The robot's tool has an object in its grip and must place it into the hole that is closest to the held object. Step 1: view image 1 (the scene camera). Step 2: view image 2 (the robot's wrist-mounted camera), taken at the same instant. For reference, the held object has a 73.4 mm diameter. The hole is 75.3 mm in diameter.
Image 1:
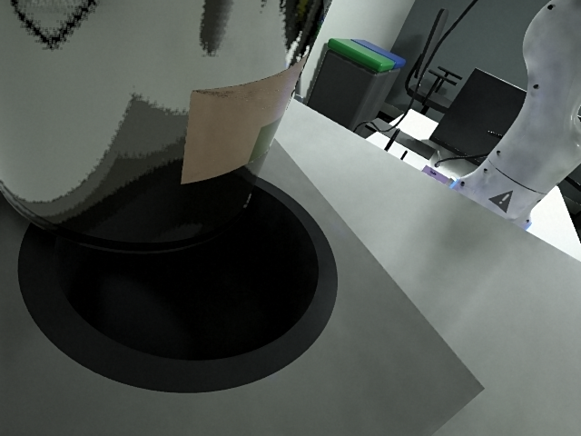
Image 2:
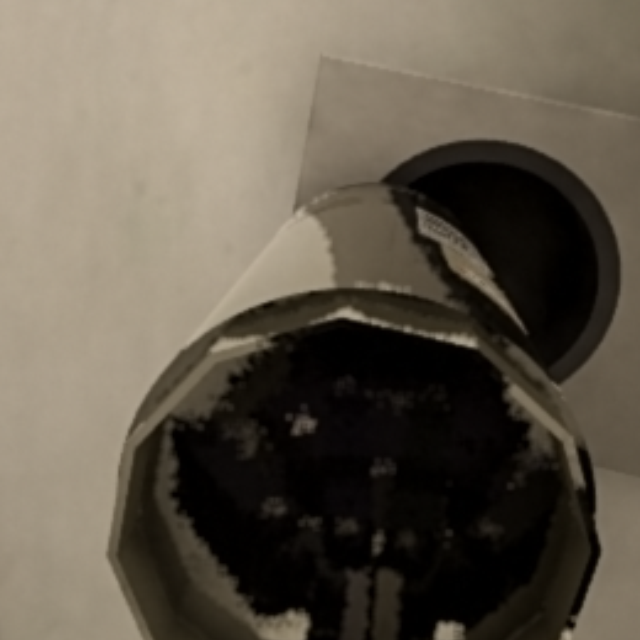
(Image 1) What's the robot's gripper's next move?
Tilt the object's tail end 3° left and 5° away from the camera, pivoting on its leading end. Move the object 21 mm right and 26 mm toward the camera. Then push it straight in.
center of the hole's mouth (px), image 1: (205, 238)
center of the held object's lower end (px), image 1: (143, 163)
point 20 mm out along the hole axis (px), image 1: (216, 187)
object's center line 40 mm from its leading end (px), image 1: (155, 38)
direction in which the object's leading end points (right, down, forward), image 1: [-0.38, 0.66, 0.65]
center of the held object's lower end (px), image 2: (373, 297)
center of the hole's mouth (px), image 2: (477, 279)
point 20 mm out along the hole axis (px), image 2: (478, 296)
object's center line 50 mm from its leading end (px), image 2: (368, 351)
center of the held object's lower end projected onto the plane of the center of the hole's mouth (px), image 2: (375, 292)
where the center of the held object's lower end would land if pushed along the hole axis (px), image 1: (143, 178)
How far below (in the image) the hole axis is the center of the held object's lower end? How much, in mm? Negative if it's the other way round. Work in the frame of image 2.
5
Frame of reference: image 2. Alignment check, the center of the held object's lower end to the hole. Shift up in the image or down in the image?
up
